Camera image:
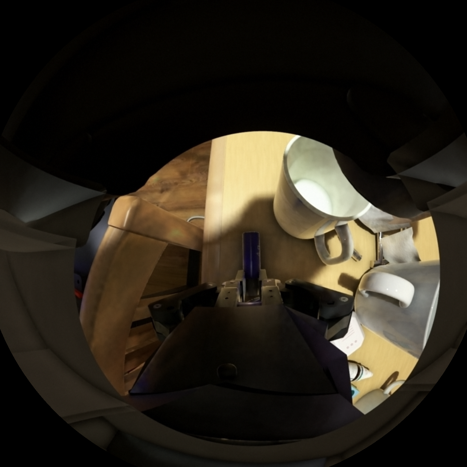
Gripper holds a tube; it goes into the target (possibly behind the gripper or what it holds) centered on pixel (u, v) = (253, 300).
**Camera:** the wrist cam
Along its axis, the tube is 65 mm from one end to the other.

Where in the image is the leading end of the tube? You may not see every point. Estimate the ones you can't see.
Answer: (252, 294)
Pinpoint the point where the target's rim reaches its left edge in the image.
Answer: (246, 303)
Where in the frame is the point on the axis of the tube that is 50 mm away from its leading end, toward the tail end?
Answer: (251, 247)
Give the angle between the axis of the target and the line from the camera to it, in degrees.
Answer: 79 degrees
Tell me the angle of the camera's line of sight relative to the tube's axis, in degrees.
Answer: 80 degrees
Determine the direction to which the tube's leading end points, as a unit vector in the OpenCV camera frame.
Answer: [0.01, 0.98, -0.19]
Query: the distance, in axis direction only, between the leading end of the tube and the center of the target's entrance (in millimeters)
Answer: 7.3 mm
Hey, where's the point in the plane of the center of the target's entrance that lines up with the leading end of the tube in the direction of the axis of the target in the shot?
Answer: (254, 301)
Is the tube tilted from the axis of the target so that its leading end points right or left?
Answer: left
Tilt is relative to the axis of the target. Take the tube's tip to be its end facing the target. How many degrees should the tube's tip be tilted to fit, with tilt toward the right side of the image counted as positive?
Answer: 21°
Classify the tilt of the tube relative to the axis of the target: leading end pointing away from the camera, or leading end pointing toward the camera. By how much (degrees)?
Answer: away, 1 degree
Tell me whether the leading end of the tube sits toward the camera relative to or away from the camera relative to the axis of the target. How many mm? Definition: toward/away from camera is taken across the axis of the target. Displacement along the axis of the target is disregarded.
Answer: Can't tell exactly from this view: somewhere between 24.0 mm toward and 1.0 mm toward. I'd look again from closer, or from another side.
